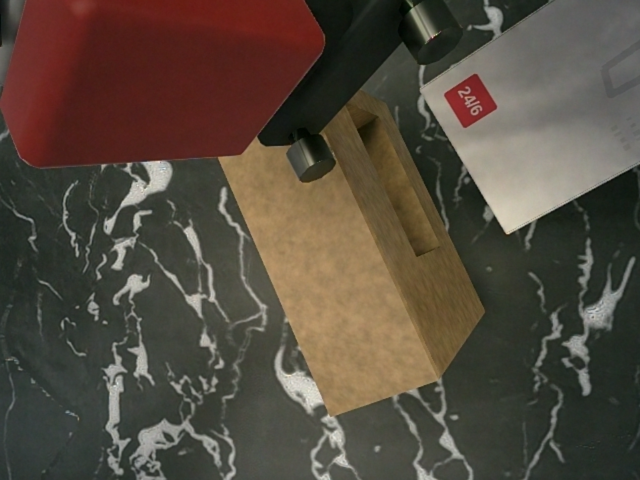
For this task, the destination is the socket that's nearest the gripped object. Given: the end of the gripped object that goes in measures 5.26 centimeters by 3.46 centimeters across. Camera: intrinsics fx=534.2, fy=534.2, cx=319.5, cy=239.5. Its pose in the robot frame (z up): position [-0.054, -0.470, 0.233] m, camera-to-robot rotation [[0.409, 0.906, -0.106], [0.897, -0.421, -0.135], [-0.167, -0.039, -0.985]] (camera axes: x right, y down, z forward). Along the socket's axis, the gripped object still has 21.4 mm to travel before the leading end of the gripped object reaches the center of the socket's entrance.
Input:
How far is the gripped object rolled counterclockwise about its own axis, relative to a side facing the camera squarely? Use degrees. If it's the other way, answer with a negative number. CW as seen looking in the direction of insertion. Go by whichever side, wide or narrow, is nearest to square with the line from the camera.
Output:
-8

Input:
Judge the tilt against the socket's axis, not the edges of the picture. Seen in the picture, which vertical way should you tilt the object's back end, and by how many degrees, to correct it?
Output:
Down, 4°

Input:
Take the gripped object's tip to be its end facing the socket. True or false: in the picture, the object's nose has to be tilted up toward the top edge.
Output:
True

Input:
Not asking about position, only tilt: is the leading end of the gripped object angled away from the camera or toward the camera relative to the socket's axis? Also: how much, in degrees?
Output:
5 degrees toward

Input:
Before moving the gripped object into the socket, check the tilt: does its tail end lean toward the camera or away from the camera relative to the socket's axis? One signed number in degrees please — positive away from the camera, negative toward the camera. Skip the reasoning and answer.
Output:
5

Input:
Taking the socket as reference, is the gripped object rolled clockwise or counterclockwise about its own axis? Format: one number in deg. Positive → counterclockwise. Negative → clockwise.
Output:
0

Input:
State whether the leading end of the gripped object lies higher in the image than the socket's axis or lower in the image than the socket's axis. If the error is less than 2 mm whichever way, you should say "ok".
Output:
Lower

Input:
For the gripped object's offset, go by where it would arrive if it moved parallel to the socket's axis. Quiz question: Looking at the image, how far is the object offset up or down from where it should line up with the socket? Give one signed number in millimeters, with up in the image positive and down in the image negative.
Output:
-6.8 mm

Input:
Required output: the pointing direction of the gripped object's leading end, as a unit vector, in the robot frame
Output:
[0.08, -0.98, -0.20]

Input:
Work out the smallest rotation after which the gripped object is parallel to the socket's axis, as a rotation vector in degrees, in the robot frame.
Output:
[5, 1, -5]

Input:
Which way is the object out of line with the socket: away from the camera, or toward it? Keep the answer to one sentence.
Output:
It is out of line away from the camera.

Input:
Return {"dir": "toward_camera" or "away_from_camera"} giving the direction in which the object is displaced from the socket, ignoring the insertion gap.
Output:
{"dir": "away_from_camera"}
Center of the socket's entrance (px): [395, 179]
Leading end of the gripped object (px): [466, 165]
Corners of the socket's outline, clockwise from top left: [343, 100], [378, 116], [441, 247], [416, 257]
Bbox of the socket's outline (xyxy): [343, 100, 441, 257]
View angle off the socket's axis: 76 degrees
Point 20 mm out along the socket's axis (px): [450, 150]
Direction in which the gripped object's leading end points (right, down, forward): [-0.81, 0.49, 0.32]
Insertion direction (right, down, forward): [-0.81, 0.42, 0.40]
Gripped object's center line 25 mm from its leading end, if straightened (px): [540, 128]
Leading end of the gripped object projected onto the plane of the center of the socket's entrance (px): [409, 194]
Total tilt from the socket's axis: 7 degrees
